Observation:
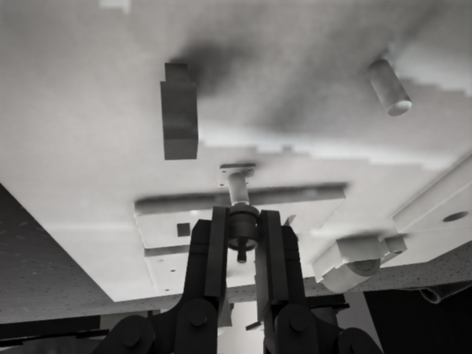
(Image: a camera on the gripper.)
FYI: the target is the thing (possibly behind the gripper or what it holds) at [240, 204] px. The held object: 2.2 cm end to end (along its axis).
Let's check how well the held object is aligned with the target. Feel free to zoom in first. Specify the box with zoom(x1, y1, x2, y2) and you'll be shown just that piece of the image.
zoom(190, 180, 310, 300)
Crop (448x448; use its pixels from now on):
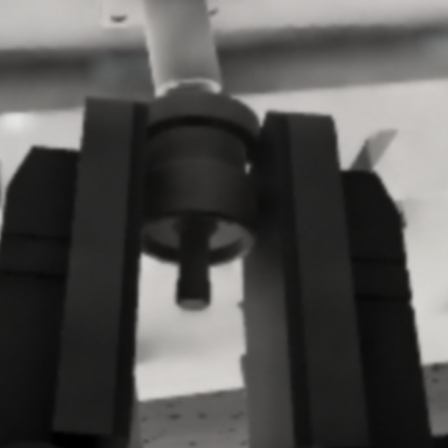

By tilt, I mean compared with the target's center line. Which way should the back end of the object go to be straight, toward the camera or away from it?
Away from the camera, by 7°.

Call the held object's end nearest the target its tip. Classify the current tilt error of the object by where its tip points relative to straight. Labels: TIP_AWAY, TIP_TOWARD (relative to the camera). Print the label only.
TIP_AWAY

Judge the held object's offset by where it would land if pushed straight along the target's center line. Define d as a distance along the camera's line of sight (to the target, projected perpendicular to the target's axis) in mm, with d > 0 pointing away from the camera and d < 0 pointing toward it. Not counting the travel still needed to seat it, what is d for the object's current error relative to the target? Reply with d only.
-6.9

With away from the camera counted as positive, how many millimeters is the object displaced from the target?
-6.9 mm

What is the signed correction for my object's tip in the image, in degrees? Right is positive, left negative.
-10°

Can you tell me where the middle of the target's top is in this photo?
[189, 93]

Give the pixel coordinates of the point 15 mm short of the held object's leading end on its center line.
[194, 242]

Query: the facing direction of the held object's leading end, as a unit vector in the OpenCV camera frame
[0.03, -0.79, 0.61]

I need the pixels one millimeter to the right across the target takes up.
8.1

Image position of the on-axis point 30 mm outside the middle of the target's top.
[232, 333]

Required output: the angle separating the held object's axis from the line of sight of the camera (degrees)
59

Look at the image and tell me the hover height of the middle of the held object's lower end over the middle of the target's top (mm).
7.2

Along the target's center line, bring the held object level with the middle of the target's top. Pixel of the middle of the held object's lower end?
[186, 68]
